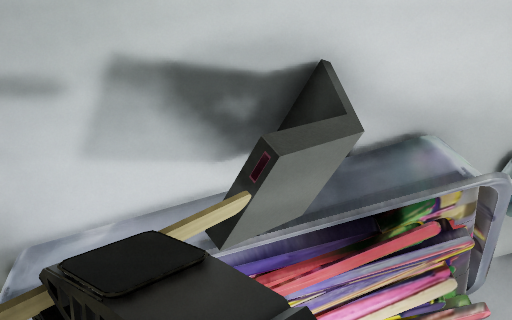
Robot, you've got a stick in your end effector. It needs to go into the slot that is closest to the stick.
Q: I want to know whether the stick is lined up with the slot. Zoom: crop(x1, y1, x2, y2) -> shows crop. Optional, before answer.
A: crop(150, 90, 320, 260)
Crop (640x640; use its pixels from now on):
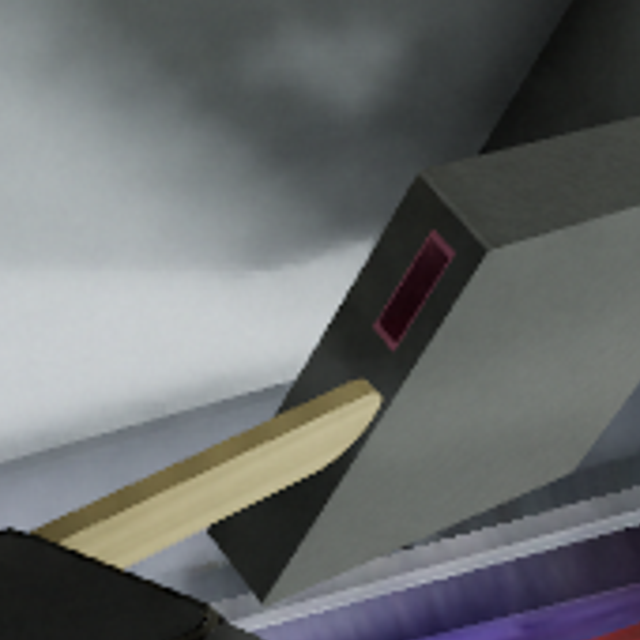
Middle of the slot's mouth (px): (413, 291)
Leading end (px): (365, 411)
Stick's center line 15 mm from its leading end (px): (238, 473)
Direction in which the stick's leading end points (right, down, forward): [0.62, -0.26, 0.74]
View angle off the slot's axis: 45°
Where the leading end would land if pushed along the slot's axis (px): (432, 387)
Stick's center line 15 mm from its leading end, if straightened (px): (228, 461)
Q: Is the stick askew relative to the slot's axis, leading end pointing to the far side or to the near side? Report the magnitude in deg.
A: 2° to the far side
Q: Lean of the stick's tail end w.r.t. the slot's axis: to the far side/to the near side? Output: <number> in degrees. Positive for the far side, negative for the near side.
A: -2
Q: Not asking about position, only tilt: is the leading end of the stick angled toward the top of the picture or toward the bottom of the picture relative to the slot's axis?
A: Up
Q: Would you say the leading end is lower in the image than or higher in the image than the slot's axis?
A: Lower
